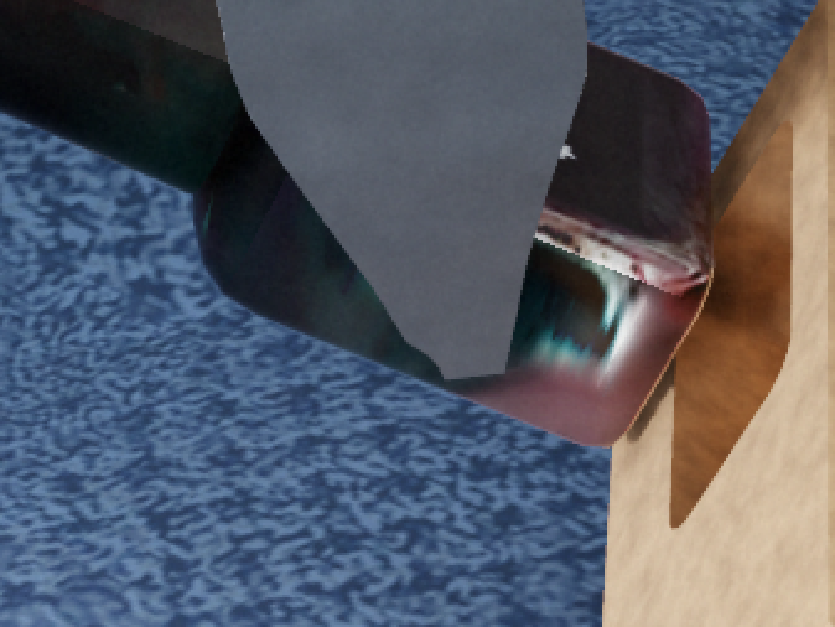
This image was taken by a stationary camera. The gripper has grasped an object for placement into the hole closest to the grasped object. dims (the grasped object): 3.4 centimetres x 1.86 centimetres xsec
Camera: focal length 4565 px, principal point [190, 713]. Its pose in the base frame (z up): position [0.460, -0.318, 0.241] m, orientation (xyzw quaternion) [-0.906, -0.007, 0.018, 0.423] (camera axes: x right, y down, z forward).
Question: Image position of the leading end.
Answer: [663, 271]
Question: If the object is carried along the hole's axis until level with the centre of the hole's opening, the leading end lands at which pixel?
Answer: [677, 277]
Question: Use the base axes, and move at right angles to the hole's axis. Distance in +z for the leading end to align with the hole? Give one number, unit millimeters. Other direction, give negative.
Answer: 9.2
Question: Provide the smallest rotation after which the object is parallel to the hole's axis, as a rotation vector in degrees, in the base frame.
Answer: [0, 0, -1]
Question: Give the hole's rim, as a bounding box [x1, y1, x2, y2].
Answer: [668, 102, 793, 548]
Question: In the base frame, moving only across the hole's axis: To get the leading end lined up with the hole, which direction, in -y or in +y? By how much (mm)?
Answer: 19.2 mm -y
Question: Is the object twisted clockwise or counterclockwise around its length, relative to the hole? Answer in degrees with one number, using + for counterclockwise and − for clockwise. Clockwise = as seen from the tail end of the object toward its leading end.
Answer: 2
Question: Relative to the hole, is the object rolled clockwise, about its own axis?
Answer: No
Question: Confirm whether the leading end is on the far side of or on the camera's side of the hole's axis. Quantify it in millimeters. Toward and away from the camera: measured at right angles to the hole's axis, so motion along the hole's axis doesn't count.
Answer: 21.5 mm to the far side
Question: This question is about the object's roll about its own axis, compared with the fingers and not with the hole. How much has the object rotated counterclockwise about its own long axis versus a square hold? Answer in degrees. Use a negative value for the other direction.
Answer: 0
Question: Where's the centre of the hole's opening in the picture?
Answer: [731, 320]
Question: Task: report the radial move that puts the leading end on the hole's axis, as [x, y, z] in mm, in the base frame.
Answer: [2.8, -19.2, 9.2]
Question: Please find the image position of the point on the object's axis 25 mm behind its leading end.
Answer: [384, 157]
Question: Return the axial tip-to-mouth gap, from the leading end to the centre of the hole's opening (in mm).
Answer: 1.3
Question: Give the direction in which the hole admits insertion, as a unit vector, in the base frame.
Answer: [0.90, -0.07, -0.42]
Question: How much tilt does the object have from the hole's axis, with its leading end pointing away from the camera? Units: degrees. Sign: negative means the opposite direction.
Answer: 1
